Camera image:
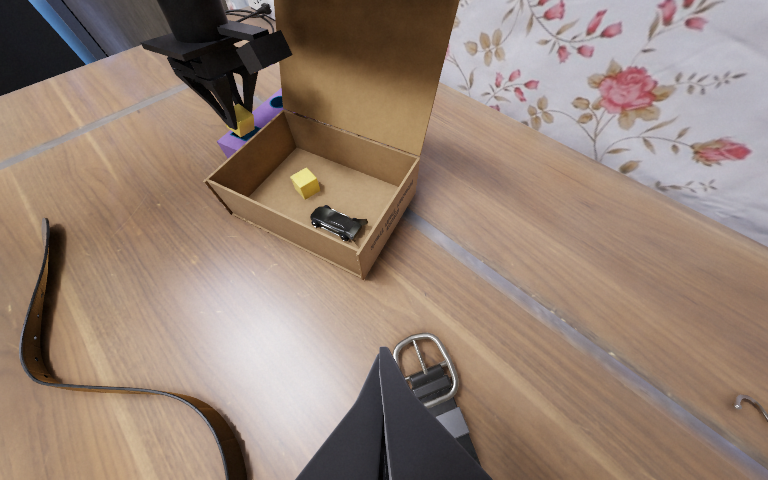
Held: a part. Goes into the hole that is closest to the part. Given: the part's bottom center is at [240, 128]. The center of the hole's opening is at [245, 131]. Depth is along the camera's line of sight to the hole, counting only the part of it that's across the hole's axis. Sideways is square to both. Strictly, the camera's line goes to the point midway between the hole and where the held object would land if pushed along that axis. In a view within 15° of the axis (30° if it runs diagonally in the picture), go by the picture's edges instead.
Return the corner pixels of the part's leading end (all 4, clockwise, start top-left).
[225, 126], [240, 118], [254, 129], [240, 137]
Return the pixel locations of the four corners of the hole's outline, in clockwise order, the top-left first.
[230, 134], [244, 122], [259, 128], [246, 140]
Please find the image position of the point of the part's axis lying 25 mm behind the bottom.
[238, 113]
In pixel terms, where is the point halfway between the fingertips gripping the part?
[240, 123]
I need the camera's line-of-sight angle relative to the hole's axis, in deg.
56 degrees
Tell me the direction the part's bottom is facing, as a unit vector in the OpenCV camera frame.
[-0.34, 0.45, 0.83]
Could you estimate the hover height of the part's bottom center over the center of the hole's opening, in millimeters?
8 mm
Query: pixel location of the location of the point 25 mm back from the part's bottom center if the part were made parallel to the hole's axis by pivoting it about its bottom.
[231, 111]
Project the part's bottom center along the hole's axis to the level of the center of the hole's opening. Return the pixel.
[243, 133]
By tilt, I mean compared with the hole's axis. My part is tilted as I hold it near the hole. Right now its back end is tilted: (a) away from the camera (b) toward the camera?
b
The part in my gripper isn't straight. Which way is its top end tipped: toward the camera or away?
Toward the camera.
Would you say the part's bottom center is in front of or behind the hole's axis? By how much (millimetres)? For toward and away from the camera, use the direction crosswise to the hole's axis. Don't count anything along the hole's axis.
Unclear from this view: somewhere between 3 mm in front and 7 mm behind. I'd look again from closer, or from another side.
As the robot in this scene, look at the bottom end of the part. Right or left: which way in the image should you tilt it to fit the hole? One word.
right
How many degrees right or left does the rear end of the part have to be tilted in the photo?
16° left.
